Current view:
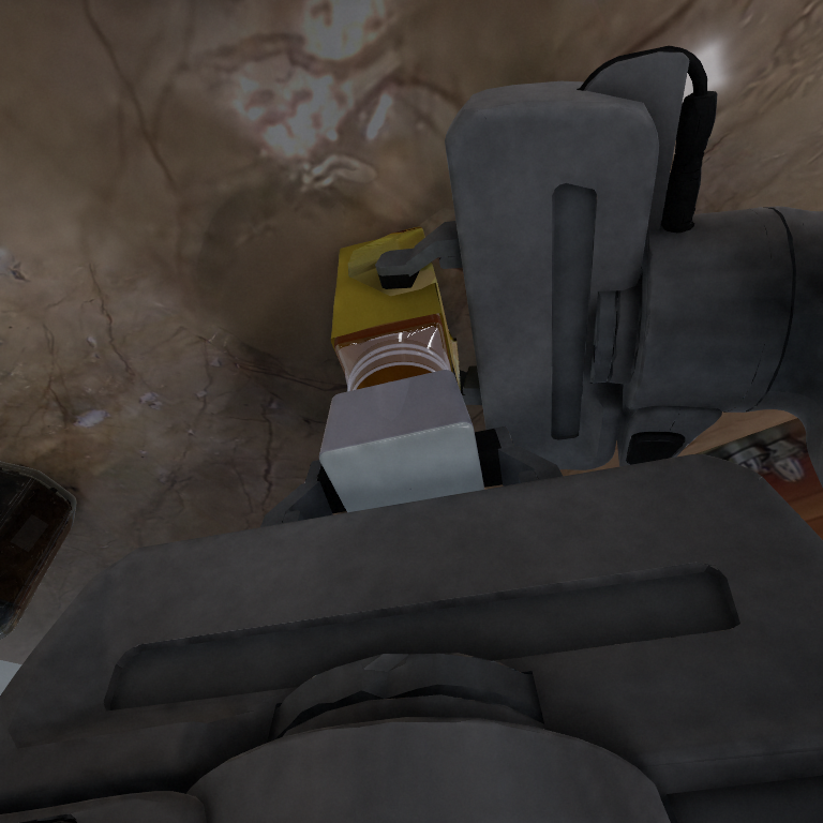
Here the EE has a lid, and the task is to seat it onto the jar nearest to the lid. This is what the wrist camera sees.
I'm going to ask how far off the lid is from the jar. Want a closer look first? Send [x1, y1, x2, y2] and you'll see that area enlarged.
[330, 330, 520, 520]
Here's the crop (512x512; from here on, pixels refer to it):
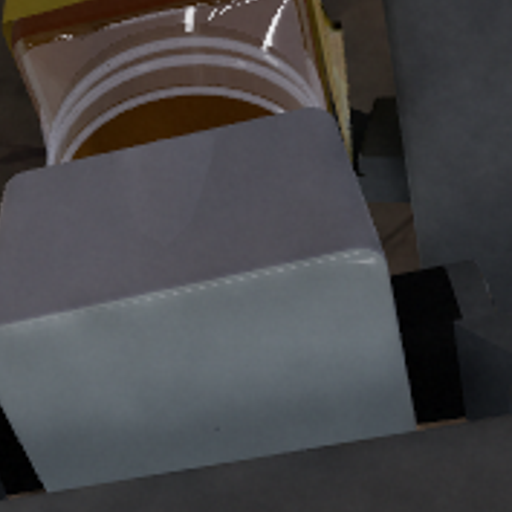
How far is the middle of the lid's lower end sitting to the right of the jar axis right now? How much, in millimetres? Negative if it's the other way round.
0.5
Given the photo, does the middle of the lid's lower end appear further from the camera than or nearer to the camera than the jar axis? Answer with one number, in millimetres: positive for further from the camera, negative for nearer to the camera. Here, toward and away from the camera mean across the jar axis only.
-0.5
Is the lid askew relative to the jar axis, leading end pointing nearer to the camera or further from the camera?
Further
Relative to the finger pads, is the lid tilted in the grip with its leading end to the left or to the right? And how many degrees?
Left, 1°
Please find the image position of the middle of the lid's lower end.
(201, 261)
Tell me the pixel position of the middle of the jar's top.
(192, 201)
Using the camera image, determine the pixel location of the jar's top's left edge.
(52, 214)
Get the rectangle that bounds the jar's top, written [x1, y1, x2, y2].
[52, 89, 331, 297]
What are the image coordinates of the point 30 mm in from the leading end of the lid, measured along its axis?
(215, 402)
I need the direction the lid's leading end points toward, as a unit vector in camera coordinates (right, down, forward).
[-0.07, -0.64, 0.76]
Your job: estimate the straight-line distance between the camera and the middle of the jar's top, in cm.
20.2 cm
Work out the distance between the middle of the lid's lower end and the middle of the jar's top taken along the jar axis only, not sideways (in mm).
15.2 mm
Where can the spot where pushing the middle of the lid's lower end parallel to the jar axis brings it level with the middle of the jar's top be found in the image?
(195, 199)
